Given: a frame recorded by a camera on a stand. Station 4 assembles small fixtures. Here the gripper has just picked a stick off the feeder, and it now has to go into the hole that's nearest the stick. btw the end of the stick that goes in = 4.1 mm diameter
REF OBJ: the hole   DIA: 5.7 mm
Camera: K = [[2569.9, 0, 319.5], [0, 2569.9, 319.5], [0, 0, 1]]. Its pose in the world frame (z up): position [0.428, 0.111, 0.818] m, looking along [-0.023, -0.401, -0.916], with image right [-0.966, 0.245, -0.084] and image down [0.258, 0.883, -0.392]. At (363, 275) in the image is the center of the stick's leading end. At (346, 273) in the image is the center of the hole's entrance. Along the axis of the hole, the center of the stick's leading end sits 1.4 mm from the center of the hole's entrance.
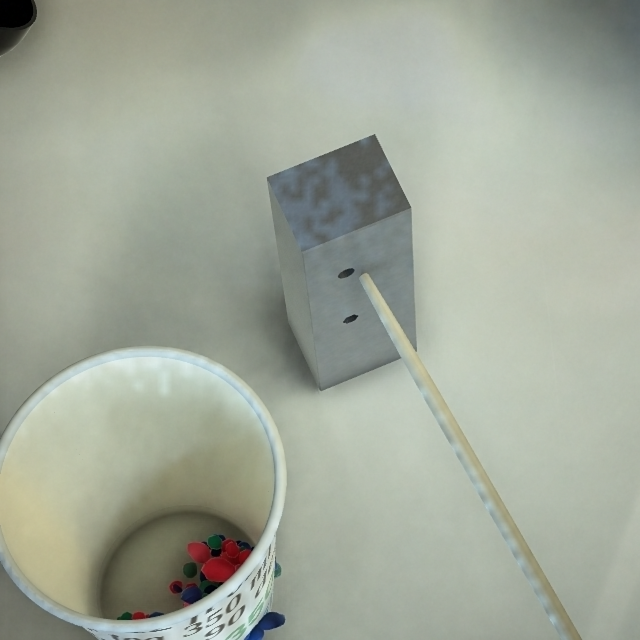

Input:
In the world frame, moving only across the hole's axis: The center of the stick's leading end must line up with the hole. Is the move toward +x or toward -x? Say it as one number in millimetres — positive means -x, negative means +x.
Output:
-4.9

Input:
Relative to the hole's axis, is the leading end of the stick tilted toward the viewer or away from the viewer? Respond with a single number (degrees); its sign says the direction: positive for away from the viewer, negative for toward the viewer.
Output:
5

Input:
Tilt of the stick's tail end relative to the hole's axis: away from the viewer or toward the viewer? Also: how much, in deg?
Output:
Toward, 5 degrees

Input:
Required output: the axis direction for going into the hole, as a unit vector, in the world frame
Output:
[0.15, -0.99, 0.00]

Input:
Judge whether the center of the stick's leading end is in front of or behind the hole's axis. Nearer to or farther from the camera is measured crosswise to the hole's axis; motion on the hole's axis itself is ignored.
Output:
Behind

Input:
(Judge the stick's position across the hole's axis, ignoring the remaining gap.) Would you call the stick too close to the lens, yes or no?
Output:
No

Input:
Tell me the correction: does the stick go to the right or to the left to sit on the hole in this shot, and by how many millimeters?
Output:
To the left, 4.5 millimeters

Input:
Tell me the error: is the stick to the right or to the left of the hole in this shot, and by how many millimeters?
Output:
To the right, 4.5 millimeters

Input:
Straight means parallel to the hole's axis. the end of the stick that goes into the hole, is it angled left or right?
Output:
left
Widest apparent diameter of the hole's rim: 18 px
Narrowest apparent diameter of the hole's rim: 7 px
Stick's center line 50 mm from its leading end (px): (434, 400)
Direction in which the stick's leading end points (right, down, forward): [-0.43, -0.77, 0.47]
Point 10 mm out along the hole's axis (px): (358, 299)
